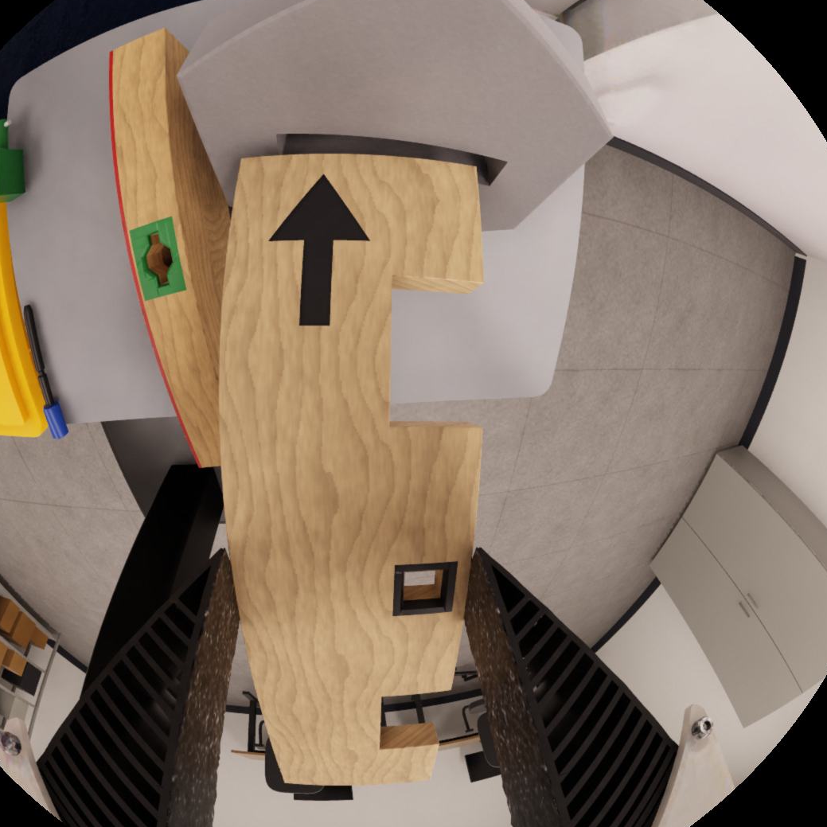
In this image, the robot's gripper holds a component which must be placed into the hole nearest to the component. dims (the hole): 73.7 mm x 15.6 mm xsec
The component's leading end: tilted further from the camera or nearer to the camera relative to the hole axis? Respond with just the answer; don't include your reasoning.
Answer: nearer
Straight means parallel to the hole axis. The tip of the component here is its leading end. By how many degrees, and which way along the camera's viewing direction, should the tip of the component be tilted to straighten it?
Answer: 5.2° away from the camera
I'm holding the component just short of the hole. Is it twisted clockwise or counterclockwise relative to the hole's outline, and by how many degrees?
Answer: Counterclockwise, 3.4 degrees.
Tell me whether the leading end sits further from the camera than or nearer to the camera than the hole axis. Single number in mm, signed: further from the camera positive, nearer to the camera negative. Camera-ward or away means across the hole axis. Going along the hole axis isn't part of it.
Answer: -0.7
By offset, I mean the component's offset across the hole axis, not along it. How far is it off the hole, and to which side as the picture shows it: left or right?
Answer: 10.8 mm to the left
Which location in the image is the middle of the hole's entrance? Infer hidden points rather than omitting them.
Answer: (393, 155)
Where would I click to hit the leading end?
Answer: (358, 165)
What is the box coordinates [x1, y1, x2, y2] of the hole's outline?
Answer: [276, 134, 508, 186]
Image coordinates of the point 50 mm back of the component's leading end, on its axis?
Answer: (353, 315)
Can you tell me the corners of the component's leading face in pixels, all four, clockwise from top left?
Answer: (241, 157), (476, 165), (463, 186), (251, 179)
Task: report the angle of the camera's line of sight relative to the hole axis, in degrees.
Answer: 48.4°
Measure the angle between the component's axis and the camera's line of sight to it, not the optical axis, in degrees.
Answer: 55.4°
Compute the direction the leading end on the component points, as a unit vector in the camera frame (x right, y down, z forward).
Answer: [0.02, -1.00, -0.07]
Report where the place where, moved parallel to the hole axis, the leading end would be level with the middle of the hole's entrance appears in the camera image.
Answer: (359, 153)
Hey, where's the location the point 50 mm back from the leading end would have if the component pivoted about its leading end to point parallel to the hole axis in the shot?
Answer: (351, 312)
